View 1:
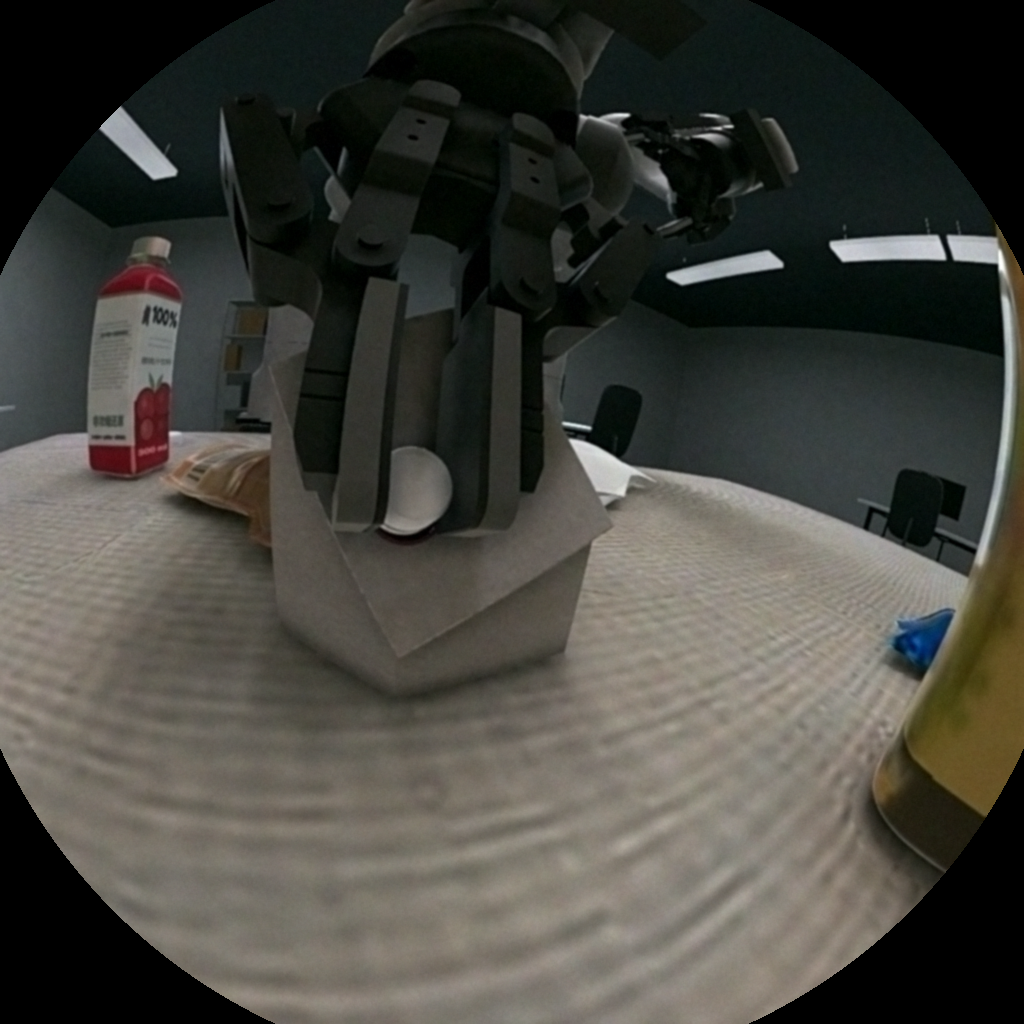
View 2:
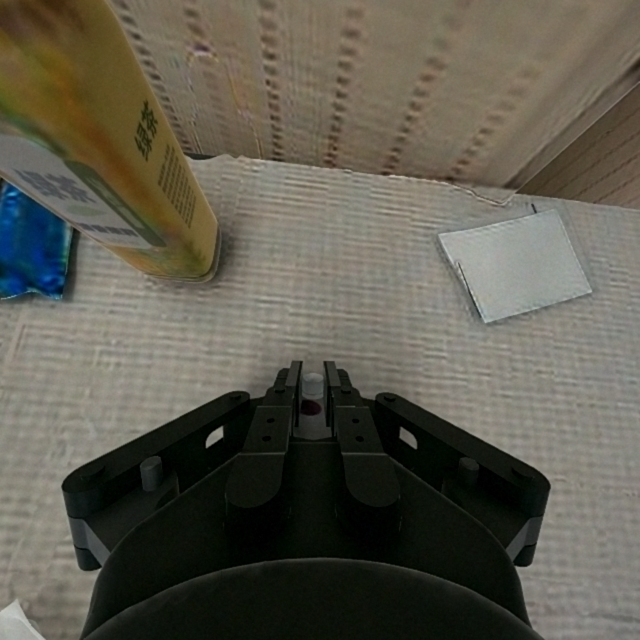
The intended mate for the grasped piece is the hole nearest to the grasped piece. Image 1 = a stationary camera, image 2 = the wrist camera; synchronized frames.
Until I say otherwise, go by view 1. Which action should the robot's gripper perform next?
Tilt the grasped piece's tail end 7 degrees left, pivoting on its leading end. Shift the grasped piece 1.6 mm right and 0.6 mm up in the image. Then slide it straight in.

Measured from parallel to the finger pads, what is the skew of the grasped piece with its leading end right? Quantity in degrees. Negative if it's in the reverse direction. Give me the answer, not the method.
0
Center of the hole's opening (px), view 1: [405, 505]
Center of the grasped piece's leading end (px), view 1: [402, 496]
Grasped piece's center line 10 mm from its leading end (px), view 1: [416, 483]
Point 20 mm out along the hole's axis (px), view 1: [419, 477]
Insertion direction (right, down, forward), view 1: [-0.36, 0.20, 0.91]
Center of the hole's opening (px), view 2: [308, 407]
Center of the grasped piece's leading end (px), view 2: [313, 393]
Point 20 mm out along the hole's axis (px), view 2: [312, 378]
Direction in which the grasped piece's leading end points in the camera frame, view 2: [-0.03, 0.97, 0.25]
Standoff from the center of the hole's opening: 9.7 mm
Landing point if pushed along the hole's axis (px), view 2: [310, 407]
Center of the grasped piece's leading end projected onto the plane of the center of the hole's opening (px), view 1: [397, 507]
